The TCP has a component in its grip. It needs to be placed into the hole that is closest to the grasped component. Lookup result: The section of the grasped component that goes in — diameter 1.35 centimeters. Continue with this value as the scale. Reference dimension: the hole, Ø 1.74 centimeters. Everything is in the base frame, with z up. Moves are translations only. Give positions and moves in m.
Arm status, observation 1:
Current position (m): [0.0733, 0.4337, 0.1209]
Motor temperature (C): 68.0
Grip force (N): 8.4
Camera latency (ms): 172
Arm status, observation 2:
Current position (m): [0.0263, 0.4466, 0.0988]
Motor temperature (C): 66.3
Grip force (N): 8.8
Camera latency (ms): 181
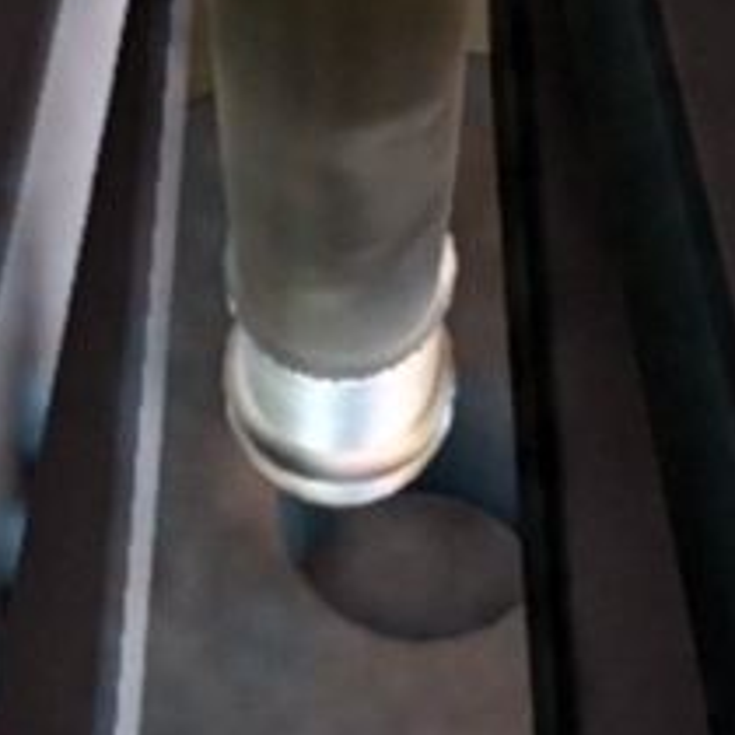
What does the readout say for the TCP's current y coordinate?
0.4466
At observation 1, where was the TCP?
[0.0733, 0.4337, 0.1209]
